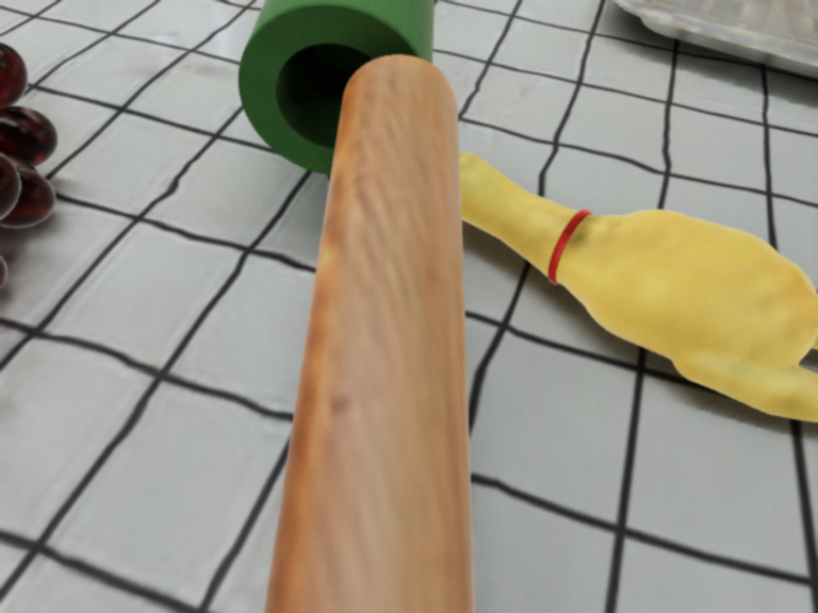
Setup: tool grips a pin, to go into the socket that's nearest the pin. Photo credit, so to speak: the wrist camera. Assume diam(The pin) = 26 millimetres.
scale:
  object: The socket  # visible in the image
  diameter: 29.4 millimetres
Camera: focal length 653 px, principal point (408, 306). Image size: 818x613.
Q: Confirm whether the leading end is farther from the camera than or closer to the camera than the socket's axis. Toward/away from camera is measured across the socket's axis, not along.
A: closer

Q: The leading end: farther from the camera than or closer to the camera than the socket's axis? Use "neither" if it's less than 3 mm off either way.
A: closer

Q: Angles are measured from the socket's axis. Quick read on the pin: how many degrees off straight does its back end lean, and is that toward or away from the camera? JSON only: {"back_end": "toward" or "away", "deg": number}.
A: {"back_end": "away", "deg": 2}

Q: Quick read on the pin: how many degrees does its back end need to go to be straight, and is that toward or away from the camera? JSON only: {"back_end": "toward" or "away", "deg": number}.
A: {"back_end": "toward", "deg": 2}
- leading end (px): (400, 105)
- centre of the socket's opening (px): (335, 99)
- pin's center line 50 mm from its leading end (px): (390, 266)
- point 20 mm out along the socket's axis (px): (325, 146)
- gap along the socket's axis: 14.0 mm
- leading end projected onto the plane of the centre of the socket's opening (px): (403, 73)
